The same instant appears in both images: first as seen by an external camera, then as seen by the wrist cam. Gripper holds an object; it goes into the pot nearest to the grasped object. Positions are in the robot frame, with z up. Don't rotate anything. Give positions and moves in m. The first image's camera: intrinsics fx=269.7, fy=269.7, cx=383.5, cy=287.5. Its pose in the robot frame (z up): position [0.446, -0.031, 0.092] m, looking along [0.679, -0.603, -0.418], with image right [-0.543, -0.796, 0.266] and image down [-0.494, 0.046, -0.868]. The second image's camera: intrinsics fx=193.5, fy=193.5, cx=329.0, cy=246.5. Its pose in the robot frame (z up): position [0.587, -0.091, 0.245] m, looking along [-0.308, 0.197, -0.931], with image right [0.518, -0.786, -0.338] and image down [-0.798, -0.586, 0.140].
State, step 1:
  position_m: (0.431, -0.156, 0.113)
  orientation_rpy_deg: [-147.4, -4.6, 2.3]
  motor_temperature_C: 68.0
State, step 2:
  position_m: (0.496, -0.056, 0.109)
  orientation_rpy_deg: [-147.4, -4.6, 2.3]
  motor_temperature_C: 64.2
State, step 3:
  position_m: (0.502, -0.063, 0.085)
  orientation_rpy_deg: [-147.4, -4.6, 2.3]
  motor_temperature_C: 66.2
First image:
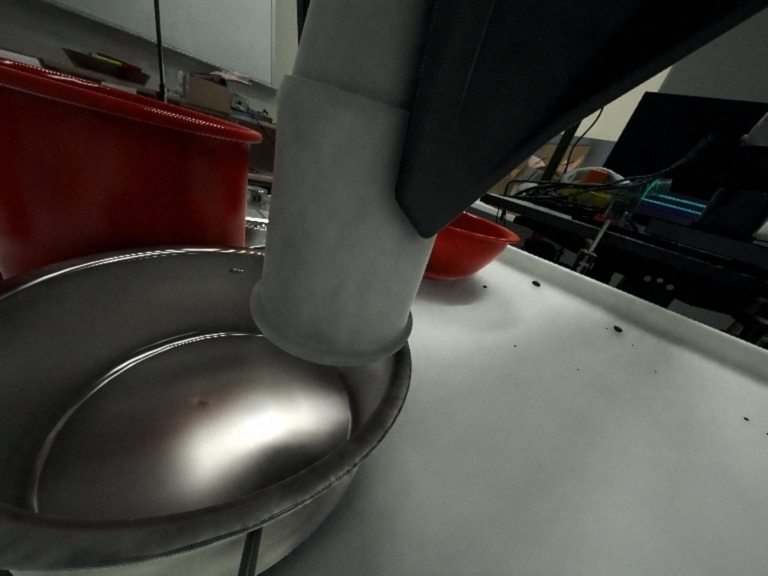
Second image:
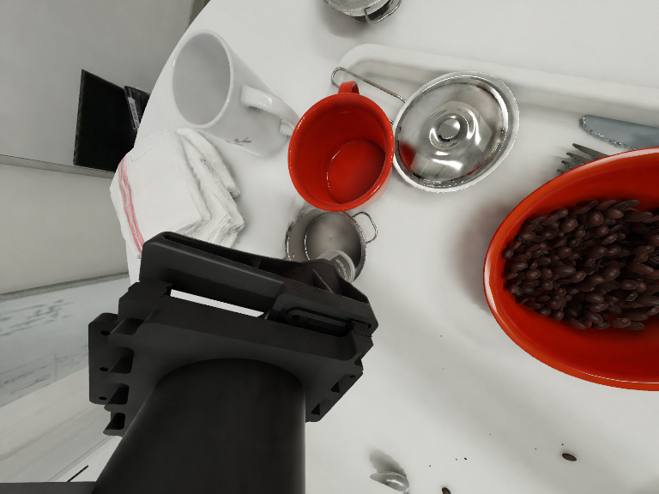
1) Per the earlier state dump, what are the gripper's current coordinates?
(0.502, -0.063, 0.085)
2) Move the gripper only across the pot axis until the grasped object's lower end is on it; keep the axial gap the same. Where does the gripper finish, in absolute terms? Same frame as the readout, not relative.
(0.509, -0.038, 0.085)
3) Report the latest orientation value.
[-147.4, -4.6, 2.3]
